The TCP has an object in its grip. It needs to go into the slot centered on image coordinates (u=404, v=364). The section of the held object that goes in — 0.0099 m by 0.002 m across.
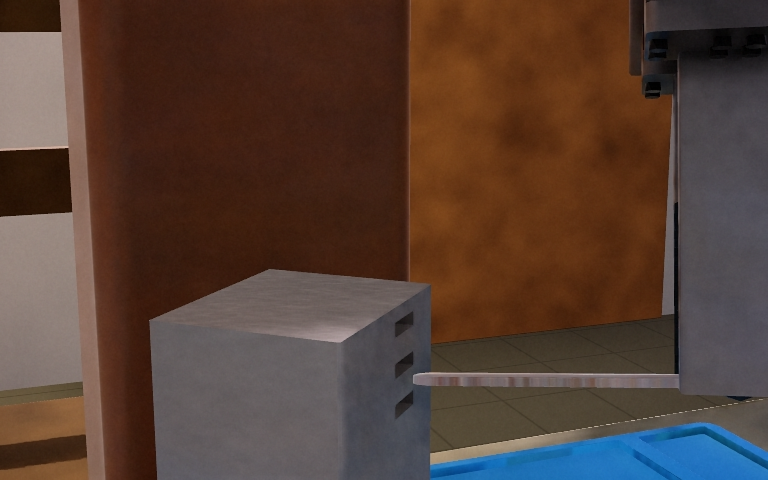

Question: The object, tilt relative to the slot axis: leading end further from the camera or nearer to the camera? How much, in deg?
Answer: nearer, 8 degrees

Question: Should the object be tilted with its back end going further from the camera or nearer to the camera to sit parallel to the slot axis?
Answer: nearer

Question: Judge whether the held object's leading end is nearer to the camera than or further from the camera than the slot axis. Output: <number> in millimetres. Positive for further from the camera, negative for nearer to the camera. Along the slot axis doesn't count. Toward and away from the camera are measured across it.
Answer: 2.3

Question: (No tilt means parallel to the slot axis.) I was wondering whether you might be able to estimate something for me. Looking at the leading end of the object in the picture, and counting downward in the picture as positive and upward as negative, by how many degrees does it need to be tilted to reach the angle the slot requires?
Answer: -7°

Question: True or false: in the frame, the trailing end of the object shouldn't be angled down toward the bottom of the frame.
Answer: False

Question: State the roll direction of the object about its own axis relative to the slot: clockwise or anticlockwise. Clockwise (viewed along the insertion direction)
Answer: clockwise

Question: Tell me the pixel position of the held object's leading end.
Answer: (413, 378)

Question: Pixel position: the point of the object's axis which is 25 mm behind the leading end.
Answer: (521, 379)

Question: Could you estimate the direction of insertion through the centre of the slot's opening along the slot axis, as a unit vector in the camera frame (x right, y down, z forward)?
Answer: [-0.92, -0.07, 0.38]

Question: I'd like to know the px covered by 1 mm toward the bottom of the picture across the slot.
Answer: 4.4

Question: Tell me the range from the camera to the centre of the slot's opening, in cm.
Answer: 24.3 cm

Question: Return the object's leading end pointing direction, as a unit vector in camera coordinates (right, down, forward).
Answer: [-0.97, 0.02, 0.23]

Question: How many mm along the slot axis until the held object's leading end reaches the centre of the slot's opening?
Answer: 1.7 mm

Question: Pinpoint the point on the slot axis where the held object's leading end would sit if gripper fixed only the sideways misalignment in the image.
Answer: (411, 365)

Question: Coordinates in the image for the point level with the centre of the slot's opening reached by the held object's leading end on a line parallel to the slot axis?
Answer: (406, 377)

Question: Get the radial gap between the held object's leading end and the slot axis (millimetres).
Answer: 3.8 mm
